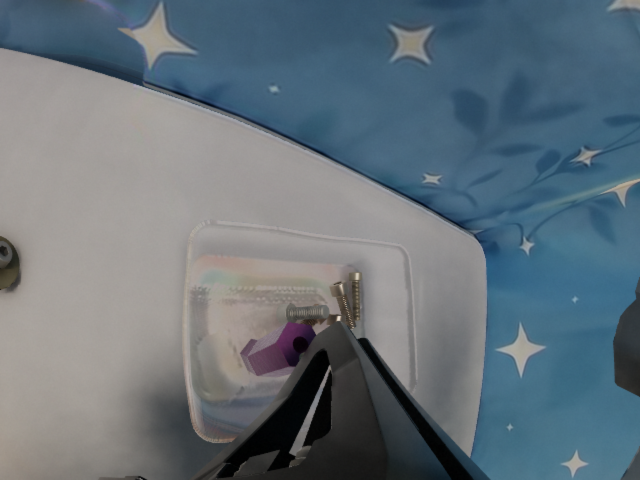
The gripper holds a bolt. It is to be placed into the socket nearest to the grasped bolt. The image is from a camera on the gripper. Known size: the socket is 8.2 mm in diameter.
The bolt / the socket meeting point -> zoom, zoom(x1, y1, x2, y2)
zoom(250, 300, 350, 400)
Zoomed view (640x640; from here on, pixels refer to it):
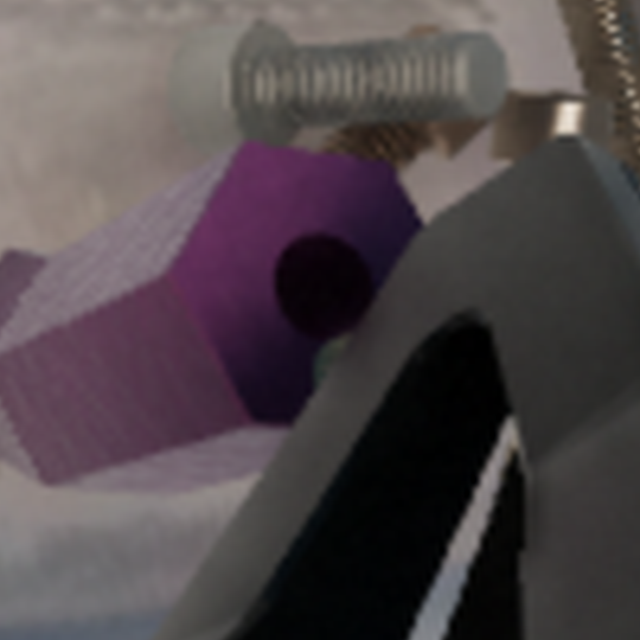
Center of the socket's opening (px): (324, 287)
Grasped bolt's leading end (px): (341, 380)
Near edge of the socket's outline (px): (278, 304)
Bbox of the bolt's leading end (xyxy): [307, 339, 375, 422]
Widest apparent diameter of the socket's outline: 113 px
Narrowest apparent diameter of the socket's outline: 96 px
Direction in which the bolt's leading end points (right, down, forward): [-0.65, 0.46, 0.61]
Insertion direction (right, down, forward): [-0.53, 0.50, 0.69]
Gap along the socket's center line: 3 mm
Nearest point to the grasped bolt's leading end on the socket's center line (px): (342, 279)
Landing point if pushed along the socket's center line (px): (323, 386)

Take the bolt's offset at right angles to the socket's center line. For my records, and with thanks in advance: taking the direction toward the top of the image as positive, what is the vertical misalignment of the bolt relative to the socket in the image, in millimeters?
-7 mm

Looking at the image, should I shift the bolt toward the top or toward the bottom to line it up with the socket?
Shift it toward the top of the image.

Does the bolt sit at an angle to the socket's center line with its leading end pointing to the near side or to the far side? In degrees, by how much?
Hard to tell from this view: somewhere between 20° to the near side and 15° to the far side. I'd look again from closer, or from another side.

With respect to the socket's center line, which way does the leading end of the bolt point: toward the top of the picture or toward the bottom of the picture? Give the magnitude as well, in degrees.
Unclear from this view: probably between 13° up and 22° down. A closer look or another angle would help.

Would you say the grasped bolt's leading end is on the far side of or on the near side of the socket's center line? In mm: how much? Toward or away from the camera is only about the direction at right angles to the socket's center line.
3 mm to the near side

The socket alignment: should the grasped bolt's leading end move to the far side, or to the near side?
Far side
